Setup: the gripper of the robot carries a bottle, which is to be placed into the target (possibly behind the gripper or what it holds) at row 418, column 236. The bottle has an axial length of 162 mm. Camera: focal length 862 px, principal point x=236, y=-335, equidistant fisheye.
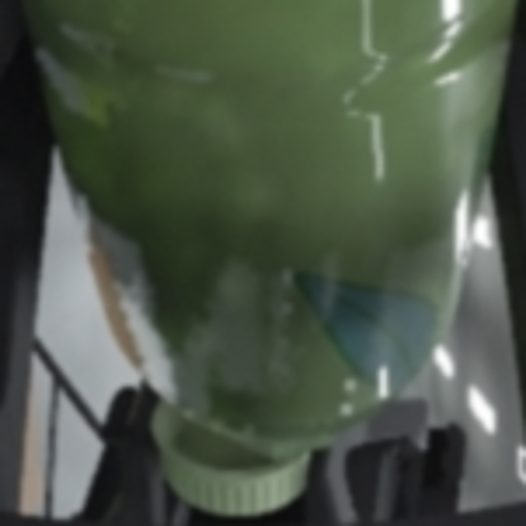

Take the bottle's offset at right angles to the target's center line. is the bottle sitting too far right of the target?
yes

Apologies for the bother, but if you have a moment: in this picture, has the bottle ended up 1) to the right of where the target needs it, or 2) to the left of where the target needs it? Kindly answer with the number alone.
1

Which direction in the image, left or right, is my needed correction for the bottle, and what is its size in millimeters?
Left, 9.1 mm

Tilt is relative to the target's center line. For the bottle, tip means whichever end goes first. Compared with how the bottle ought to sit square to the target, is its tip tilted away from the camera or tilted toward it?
Away from the camera

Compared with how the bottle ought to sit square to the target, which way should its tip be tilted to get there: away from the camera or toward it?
Toward it

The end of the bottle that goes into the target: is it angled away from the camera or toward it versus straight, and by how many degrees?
Away from the camera, 14.9°
